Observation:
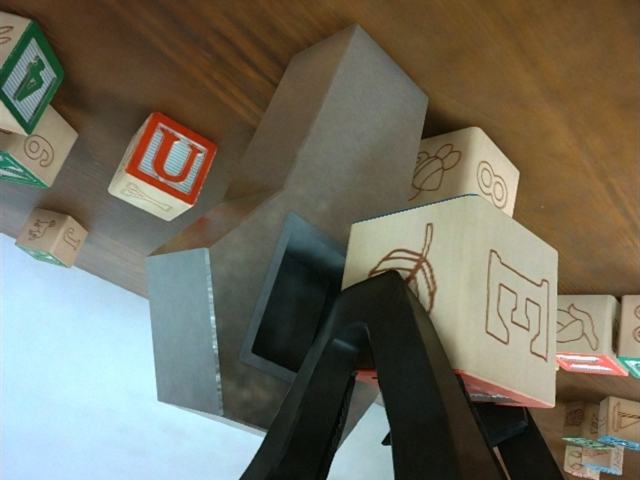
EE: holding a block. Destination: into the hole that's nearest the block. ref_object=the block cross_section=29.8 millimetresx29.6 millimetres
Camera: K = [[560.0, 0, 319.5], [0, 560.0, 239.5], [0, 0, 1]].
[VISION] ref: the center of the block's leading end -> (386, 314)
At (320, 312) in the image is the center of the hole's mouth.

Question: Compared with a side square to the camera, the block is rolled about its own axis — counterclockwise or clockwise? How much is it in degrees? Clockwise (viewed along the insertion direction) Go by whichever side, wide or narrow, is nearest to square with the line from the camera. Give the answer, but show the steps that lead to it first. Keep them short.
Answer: Across its leading end, its midline runs from (377, 386) to (395, 247)
Square to the camera, that would run from (393, 387) to (380, 243)
So it's rolled about 19° clockwise
Final answer: 19° clockwise
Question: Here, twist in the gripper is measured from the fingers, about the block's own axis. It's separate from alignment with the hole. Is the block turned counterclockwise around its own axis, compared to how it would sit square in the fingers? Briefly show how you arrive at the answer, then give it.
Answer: Across its leading end, its midline runs from (377, 386) to (395, 247)
Square in the fingers, that would run from (365, 380) to (405, 255)
So it's rolled about 14° counterclockwise
Final answer: Yes
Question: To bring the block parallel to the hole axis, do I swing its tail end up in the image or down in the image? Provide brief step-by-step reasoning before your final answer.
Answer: Leading end at (386, 314)
20 mm back along its center line: (469, 307)
If it were straight, that would be at (470, 314)
The difference has a component of 6.6 px up in the image
At about 5.53 px/mm, that's 6.6 / 5.53 = 1.2 mm
Its tail end leans asin(1.2 / 20) = 3° that way, so its leading end points down in the image
Final answer: Down
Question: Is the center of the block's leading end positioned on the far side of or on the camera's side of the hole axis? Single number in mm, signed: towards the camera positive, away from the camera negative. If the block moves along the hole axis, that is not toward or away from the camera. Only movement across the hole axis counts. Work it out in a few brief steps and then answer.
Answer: Leading end at (386, 314), hole at (320, 312)
Gap along the axis ≈ 20.2 mm
Pushed straight in, it lands at (321, 314)
Its miss has a component of 0.6 px away from the camera
Scale that way ≈ 3.14 px/mm
Offset = 0.6 / 3.14 = 0.2 mm
Final answer: -0.2
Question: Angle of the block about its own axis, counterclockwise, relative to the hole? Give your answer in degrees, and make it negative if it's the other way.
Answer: +6
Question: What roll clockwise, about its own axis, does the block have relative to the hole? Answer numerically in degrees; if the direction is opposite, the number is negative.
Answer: -6
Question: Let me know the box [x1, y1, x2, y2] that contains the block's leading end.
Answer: [324, 222, 435, 400]
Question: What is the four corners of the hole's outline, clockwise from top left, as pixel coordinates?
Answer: (294, 224), (377, 279), (346, 395), (250, 352)
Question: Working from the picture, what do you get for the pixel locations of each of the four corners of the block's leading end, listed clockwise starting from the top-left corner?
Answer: (348, 222), (435, 269), (423, 400), (324, 370)
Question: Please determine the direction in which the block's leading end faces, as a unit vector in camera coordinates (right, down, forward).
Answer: [-0.67, 0.16, 0.73]
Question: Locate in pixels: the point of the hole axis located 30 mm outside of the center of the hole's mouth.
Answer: (424, 311)
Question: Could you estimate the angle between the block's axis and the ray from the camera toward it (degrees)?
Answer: 49
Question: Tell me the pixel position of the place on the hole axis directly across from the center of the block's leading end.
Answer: (386, 311)
